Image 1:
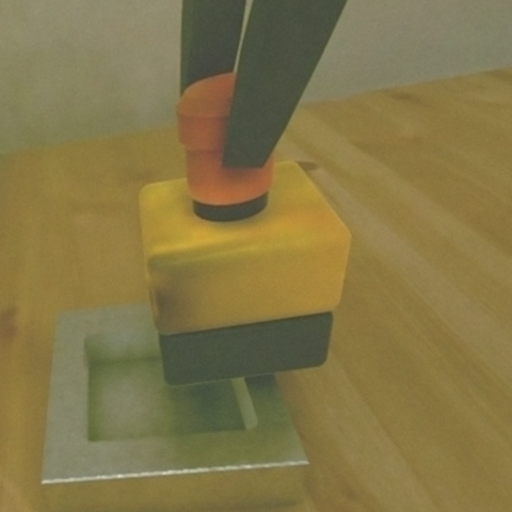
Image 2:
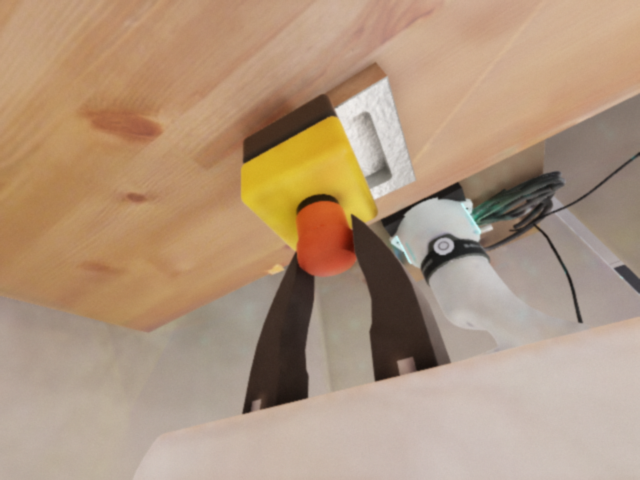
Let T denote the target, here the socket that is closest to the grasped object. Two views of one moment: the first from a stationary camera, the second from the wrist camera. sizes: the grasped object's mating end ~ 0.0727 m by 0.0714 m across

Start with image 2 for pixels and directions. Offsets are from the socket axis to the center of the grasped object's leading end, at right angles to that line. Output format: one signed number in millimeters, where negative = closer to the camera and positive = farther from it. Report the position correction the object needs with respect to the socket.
32
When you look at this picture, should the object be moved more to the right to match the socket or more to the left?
right
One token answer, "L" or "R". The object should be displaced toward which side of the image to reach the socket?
R
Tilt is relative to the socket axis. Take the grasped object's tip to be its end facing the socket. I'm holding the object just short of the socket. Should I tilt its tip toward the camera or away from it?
Away from the camera.
